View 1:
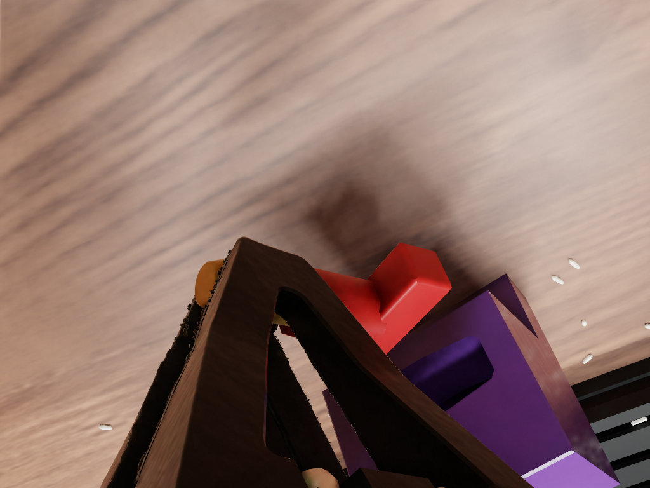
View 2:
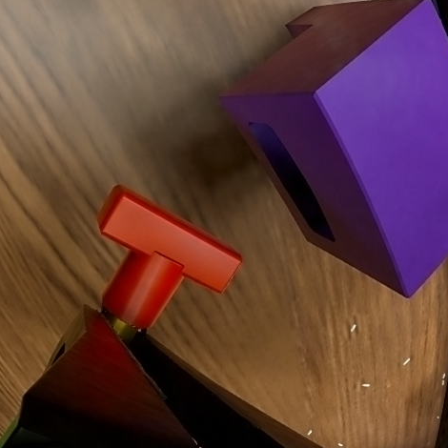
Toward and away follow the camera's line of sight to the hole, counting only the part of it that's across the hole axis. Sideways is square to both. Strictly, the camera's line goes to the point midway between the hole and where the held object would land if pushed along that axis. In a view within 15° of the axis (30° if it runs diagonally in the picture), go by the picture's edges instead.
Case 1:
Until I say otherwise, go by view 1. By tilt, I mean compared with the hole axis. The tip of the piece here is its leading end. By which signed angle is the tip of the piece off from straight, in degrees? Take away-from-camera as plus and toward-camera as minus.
-12°
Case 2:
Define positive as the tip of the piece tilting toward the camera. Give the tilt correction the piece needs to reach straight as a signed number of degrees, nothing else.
-12
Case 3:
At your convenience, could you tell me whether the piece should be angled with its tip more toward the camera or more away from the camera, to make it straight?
Away
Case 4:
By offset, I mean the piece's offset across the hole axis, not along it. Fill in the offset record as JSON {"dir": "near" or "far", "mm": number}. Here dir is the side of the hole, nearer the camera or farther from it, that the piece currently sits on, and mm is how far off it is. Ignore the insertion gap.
{"dir": "near", "mm": 2}
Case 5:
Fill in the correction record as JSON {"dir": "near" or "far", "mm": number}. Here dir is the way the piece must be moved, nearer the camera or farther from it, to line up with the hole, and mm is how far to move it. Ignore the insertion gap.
{"dir": "far", "mm": 2}
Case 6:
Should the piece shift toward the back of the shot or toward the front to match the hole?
Toward the back
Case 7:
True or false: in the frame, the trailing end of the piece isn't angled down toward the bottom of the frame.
False
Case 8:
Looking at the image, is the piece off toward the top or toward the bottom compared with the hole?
It's off toward the top of the image.
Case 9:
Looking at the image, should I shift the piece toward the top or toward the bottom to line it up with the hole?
Shift it toward the bottom of the image.
